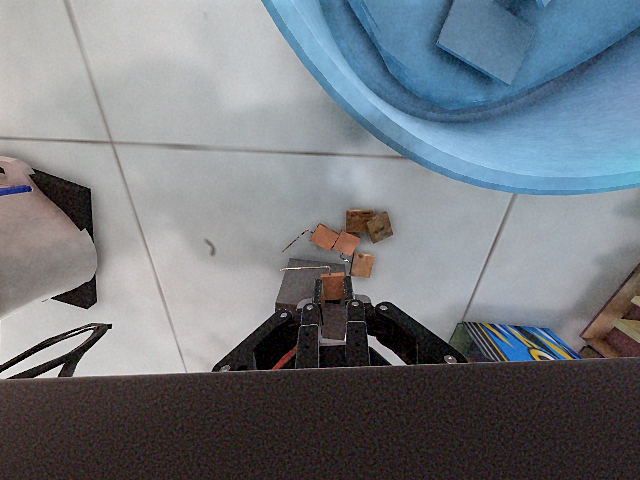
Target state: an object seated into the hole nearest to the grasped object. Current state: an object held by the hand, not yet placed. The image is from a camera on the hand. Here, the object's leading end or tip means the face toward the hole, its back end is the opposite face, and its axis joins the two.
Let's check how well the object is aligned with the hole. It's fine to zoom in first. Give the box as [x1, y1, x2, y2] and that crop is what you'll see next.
[280, 240, 380, 340]
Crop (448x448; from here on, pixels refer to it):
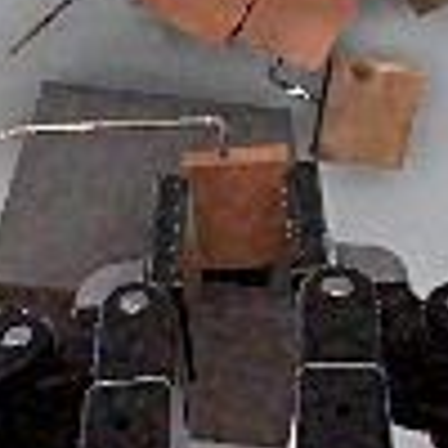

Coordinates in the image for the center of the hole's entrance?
(215, 267)

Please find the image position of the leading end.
(247, 258)

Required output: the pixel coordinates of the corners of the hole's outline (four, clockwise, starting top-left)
(158, 246), (272, 260), (274, 289), (156, 275)

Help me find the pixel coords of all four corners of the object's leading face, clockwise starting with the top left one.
(196, 254), (297, 247), (299, 263), (195, 270)

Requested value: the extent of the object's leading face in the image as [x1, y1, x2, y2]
[195, 247, 299, 270]

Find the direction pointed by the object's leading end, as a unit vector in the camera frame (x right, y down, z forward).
[0.12, 0.92, 0.38]

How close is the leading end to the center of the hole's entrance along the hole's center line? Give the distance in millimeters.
4.8 mm

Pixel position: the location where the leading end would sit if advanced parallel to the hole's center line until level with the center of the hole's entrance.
(243, 277)

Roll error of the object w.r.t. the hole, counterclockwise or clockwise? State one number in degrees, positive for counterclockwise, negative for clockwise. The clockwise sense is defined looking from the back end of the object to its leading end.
-1

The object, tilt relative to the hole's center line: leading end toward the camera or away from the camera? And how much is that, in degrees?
Toward, 1°

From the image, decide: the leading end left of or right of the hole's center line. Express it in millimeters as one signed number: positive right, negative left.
6.1

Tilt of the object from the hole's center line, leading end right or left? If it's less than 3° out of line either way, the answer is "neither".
Right

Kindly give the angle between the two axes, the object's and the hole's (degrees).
14°
